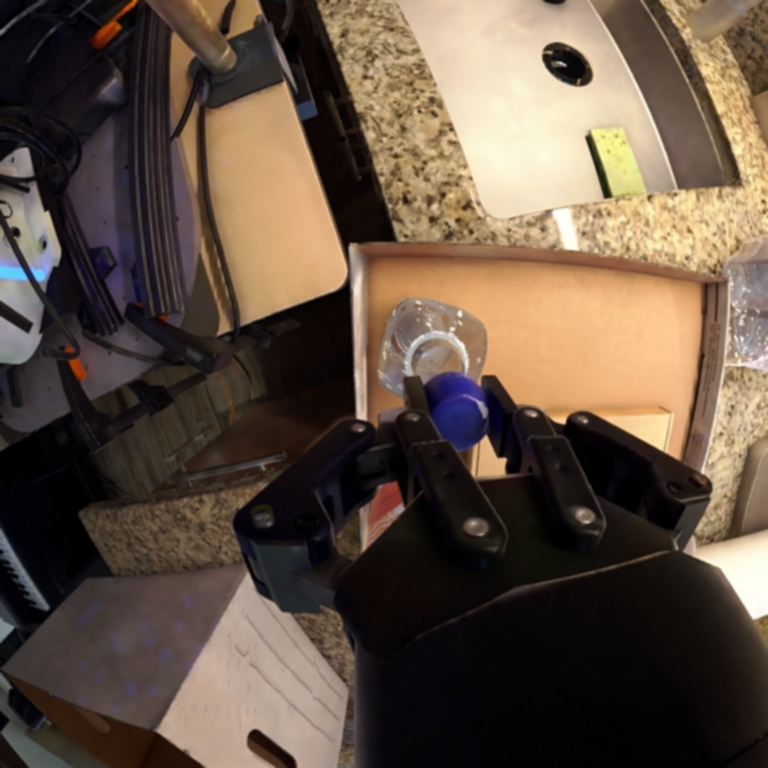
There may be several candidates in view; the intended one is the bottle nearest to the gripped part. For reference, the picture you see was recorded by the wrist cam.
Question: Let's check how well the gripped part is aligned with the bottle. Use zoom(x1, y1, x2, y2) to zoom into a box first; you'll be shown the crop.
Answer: zoom(370, 320, 520, 470)
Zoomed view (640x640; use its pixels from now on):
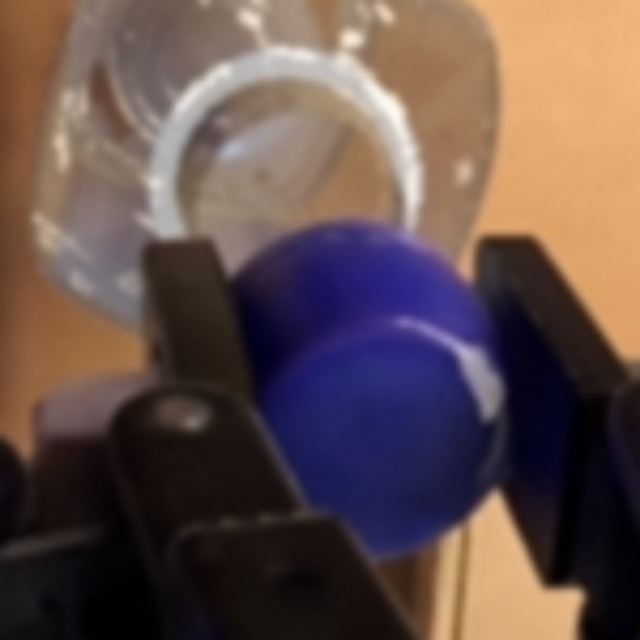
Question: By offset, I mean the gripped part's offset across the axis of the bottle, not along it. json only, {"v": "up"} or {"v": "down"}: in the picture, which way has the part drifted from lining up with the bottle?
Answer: {"v": "down"}
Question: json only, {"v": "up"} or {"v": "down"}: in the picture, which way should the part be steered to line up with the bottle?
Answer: {"v": "up"}
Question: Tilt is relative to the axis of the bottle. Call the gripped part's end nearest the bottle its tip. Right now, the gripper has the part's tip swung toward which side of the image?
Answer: Left
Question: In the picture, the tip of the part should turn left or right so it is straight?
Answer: right
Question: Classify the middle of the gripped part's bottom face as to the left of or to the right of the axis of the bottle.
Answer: right
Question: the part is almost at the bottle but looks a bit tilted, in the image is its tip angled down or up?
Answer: its tip is angled up.
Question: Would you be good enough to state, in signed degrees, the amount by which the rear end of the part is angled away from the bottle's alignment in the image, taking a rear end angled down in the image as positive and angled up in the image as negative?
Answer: +13°
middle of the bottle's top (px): [302, 218]
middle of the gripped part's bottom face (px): [338, 340]
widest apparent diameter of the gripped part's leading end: 276 px
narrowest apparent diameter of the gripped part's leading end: 236 px
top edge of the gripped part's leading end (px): [351, 213]
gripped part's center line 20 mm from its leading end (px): [377, 441]
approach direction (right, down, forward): [0.04, -0.23, 0.97]
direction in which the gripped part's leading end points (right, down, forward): [-0.04, -0.45, 0.89]
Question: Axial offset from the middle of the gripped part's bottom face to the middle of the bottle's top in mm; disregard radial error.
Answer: Unclear from nearly end-on: roughly 0 to 10 mm. A look from the side would help.
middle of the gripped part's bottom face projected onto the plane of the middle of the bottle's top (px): [330, 322]
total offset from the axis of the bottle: 12.2 mm
